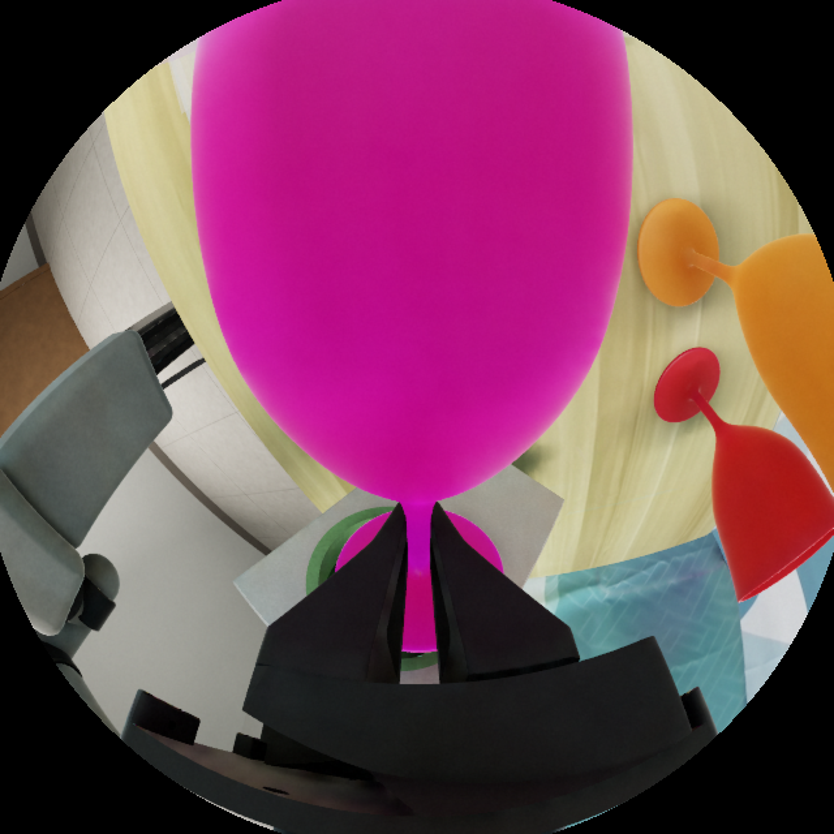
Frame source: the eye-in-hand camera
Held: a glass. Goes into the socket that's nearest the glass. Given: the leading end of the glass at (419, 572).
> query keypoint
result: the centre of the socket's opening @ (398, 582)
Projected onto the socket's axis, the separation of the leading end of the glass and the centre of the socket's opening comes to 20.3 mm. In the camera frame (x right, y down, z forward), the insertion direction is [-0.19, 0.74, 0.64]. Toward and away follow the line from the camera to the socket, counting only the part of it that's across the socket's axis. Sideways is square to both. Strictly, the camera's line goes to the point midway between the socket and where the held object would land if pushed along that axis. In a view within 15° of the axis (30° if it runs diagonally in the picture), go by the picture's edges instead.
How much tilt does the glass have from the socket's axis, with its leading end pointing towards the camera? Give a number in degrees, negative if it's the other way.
2
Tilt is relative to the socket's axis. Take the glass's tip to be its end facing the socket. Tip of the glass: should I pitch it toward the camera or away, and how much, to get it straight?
Away, 2°
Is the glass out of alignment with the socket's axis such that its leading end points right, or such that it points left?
Right
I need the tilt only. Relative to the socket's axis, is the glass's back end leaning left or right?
Left
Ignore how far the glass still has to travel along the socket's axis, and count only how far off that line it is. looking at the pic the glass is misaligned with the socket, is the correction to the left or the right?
to the left
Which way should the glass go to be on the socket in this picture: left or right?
left
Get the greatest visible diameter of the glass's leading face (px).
168 px
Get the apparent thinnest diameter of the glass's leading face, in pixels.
143 px
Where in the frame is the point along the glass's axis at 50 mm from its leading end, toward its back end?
(417, 502)
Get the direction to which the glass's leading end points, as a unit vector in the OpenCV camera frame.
[0.01, 0.83, 0.55]
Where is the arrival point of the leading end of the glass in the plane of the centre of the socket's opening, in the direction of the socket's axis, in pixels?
(411, 585)
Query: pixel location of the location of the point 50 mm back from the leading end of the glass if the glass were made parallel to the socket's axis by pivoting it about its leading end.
(450, 520)
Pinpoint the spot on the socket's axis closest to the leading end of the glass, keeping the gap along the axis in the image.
(404, 569)
